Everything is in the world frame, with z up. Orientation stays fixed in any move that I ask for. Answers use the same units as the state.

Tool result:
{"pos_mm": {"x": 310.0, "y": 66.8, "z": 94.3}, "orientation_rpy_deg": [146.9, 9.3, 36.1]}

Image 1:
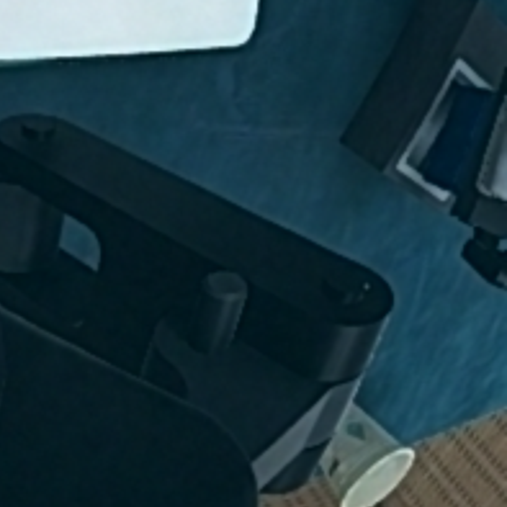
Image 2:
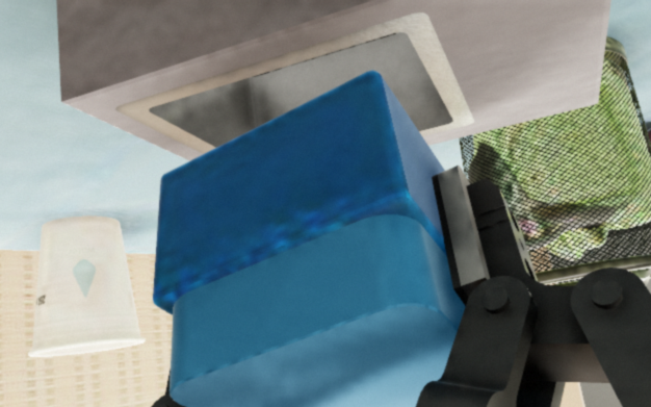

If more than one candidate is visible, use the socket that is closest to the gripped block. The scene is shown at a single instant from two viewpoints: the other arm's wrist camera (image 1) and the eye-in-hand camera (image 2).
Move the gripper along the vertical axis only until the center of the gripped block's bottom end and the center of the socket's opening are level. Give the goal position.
{"x": 310.0, "y": 66.8, "z": 73.0}
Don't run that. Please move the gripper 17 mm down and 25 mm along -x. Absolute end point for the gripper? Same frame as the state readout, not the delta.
{"x": 285.0, "y": 66.8, "z": 77.3}
